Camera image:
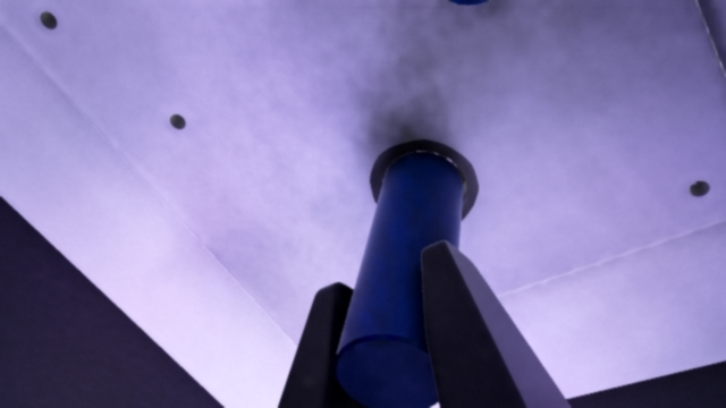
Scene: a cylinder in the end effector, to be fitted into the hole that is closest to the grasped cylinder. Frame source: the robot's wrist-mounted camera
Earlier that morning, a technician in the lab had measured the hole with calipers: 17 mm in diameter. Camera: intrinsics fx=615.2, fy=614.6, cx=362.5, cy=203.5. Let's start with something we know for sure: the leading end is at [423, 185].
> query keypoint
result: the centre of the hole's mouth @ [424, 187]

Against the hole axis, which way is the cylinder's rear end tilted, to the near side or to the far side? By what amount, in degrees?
0 degrees
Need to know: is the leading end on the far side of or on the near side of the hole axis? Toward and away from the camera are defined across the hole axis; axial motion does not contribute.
near side
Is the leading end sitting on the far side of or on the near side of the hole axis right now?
near side
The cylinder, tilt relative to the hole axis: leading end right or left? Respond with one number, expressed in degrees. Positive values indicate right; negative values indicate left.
-1
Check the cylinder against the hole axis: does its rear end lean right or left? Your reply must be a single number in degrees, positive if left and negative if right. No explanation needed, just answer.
-1
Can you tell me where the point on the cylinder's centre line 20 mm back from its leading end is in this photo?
[413, 245]
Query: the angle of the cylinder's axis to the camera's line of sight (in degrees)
33
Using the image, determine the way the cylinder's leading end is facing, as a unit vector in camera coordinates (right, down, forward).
[0.17, -0.56, 0.81]
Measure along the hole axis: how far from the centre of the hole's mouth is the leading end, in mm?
0.2 mm
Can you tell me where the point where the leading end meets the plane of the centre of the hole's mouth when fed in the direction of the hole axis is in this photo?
[423, 184]
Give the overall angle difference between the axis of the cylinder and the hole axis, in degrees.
1
